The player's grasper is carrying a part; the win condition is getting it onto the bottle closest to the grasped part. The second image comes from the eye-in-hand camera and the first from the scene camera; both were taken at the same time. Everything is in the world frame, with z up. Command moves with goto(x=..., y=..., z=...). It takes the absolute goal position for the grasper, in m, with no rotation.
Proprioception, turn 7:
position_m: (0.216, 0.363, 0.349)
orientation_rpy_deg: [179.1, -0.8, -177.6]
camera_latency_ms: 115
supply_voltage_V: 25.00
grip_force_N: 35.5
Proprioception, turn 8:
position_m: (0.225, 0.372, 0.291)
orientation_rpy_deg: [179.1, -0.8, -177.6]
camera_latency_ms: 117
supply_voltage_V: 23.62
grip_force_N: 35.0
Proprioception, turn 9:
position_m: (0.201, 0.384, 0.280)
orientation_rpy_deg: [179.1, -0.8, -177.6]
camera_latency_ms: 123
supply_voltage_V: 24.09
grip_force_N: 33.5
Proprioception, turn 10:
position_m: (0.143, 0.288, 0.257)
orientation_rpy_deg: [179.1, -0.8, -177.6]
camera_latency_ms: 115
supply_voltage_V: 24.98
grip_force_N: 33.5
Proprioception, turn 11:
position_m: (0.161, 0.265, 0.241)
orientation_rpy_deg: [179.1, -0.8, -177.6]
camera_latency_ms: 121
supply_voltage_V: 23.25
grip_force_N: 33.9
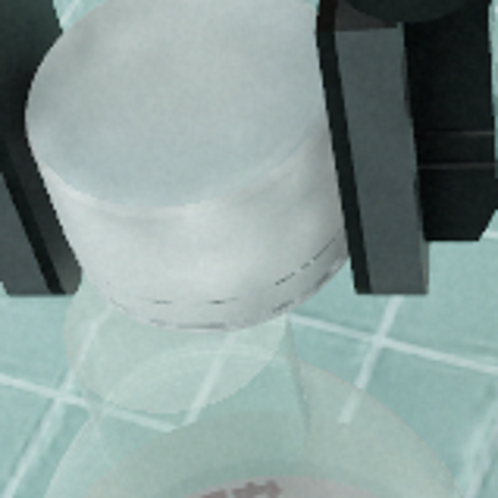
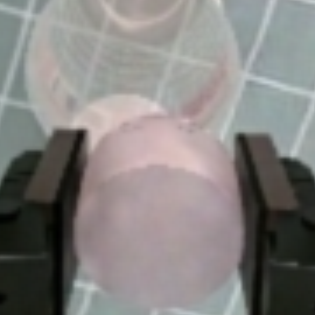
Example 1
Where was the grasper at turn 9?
(0.201, 0.384, 0.280)

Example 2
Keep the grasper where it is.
goto(x=0.161, y=0.265, z=0.241)
